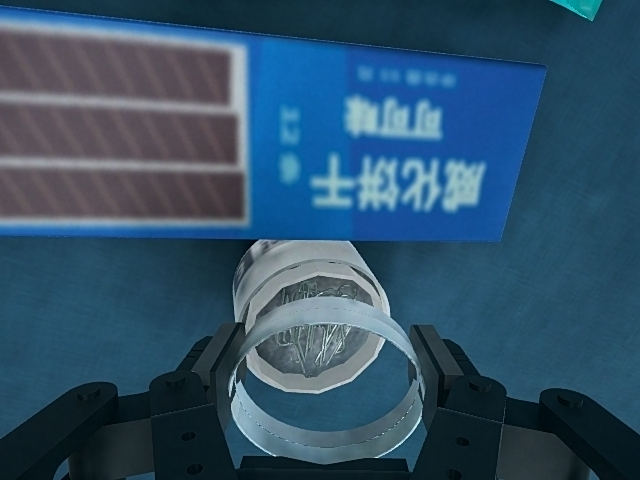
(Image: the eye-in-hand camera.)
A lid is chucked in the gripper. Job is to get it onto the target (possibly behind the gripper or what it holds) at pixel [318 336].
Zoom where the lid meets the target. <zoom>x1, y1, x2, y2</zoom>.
<zoom>200, 170, 510, 480</zoom>
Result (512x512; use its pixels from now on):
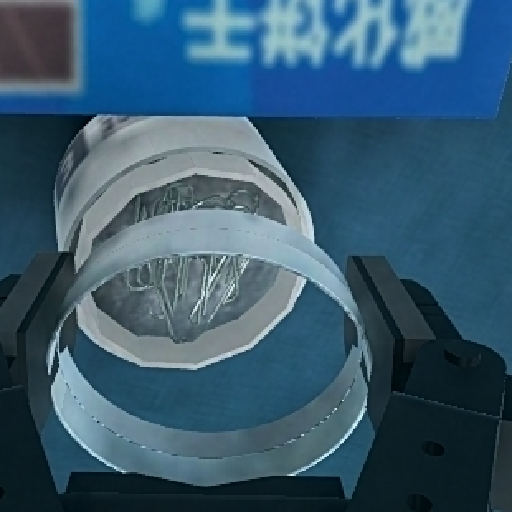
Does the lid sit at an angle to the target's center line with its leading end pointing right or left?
Right
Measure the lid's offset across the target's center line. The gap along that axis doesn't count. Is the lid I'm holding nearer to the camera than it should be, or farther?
It's farther than it should be.
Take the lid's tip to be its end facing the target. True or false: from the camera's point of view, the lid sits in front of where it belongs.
False
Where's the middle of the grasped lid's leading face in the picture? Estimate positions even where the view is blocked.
(208, 330)
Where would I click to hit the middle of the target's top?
(196, 274)
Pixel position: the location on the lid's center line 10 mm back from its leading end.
(208, 369)
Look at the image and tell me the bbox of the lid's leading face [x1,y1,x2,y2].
[63, 208, 355, 432]
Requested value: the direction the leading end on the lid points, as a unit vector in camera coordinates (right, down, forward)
[0.02, -0.45, 0.89]
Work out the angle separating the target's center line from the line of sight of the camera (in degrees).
37.0 degrees
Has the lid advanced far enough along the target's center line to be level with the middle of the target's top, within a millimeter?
No
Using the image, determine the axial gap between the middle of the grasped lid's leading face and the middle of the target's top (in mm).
14.8 mm
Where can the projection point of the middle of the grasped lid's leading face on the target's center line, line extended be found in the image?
(212, 318)
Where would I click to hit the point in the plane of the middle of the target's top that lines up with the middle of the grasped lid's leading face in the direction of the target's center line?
(193, 285)
